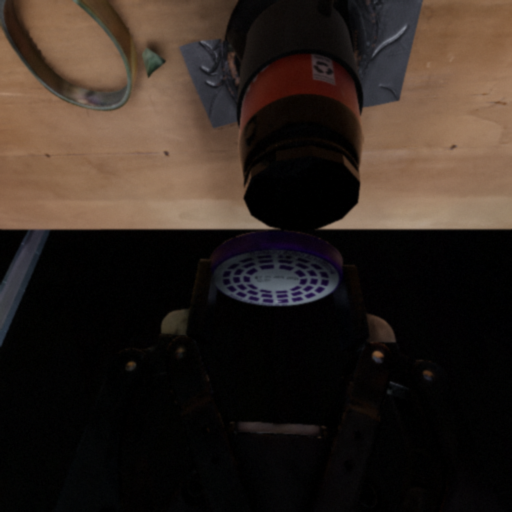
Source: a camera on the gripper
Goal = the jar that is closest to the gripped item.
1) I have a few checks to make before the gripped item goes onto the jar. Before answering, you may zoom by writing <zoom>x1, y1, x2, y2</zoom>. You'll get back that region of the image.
<zoom>130, 100, 420, 390</zoom>
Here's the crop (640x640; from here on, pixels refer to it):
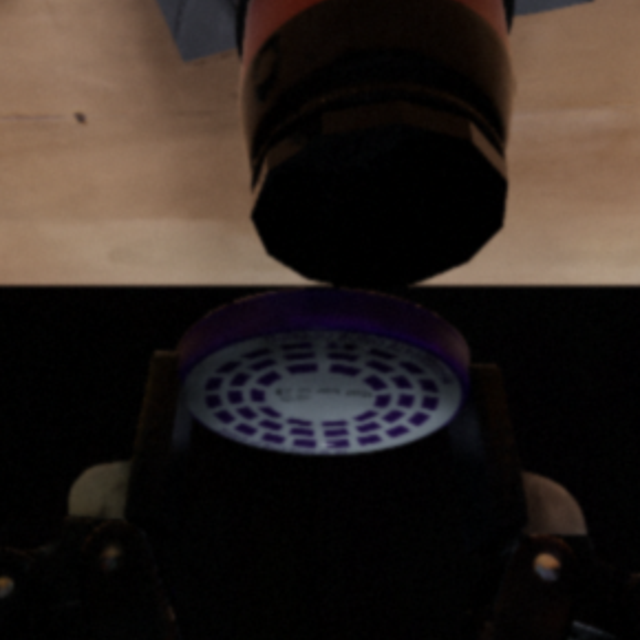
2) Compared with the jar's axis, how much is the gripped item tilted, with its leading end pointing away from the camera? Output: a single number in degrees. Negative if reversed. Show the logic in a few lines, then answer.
Leading end at (320, 371)
10 mm back along its center line: (320, 410)
If it were straight, that would be at (319, 411)
The difference has a component of 0.9 px closer to the camera
At about 1.62 px/mm, that's 0.9 / 1.62 = 0.6 mm
Its rear end leans asin(0.6 / 10) = 3° that way, so its leading end points farther from the camera
So: 3
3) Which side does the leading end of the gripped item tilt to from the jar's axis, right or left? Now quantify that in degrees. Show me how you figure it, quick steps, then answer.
Leading end at (320, 371)
10 mm back along its center line: (320, 410)
If it were straight, that would be at (319, 411)
The difference has a component of 0.4 px right
At about 4.42 px/mm, that's 0.4 / 4.42 = 0.1 mm
Its rear end leans asin(0.1 / 10) = 1° that way, so its leading end points left
So: Left, 1°
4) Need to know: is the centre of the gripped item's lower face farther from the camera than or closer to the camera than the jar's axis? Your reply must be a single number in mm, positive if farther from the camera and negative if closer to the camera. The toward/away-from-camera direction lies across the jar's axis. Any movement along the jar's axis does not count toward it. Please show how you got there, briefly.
Leading end at (320, 371), jar at (376, 222)
Gap along the axis ≈ 33.8 mm
Pushed straight on, it lands at (321, 253)
Its miss has a component of 29.1 px farther from the camera
Scale that way ≈ 2.46 px/mm
Offset = 29.1 / 2.46 = 11.8 mm
So: 11.8
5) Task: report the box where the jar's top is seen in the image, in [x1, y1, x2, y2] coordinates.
[250, 123, 507, 290]
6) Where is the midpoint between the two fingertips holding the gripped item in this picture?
(320, 354)
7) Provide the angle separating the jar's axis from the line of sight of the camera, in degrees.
51°
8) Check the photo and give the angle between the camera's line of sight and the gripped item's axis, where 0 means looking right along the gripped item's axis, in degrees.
62°
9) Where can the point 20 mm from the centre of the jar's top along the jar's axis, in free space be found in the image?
(379, 292)
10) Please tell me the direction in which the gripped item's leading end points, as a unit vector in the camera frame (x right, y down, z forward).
[0.04, -0.86, 0.51]
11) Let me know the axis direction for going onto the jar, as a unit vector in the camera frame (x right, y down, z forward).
[0.04, -0.89, 0.46]
